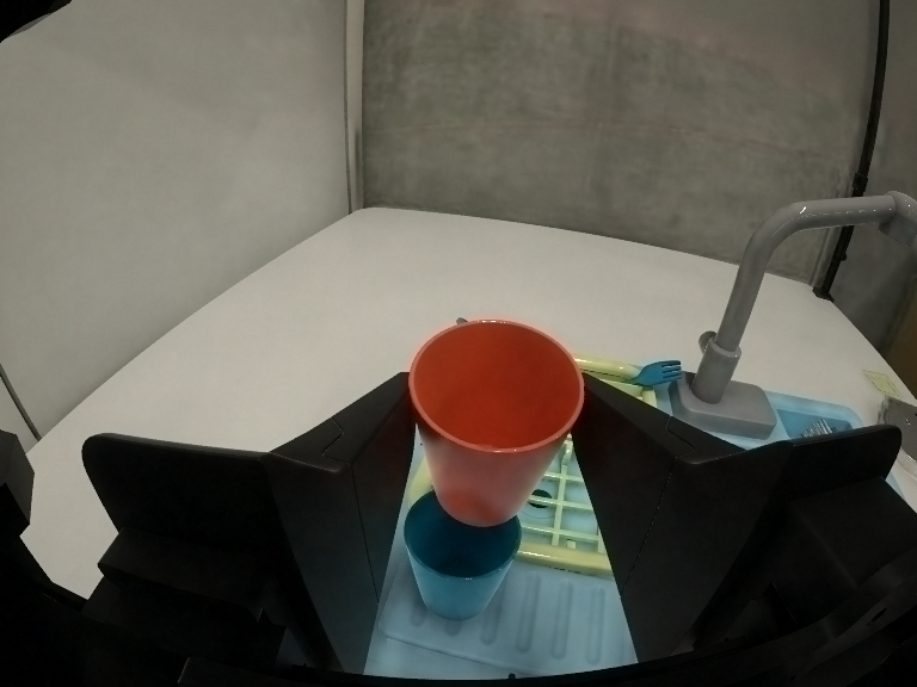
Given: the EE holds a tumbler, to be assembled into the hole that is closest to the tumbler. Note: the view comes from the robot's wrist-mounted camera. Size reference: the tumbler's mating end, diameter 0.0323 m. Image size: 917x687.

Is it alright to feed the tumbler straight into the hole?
No. Swing the tumbler's top 11.1 degrees away from the viewer, pivoting on its leading end. Move the tumbler 4.6 mm to the left and 6.8 mm toward the viewer. Then guide it straight in.

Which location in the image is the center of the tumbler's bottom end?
[481, 484]

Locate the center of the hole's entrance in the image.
[462, 528]

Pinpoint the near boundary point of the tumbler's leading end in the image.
[477, 527]

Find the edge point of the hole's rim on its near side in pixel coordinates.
[456, 576]

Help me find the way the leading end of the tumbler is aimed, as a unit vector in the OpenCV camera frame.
[-0.03, 0.72, 0.69]

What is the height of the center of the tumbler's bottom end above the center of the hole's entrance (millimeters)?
17.6

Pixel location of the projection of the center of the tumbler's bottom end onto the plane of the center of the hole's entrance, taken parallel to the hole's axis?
[477, 514]

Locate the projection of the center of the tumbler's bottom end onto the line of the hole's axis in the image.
[465, 499]

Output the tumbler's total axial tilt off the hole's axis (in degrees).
11.1
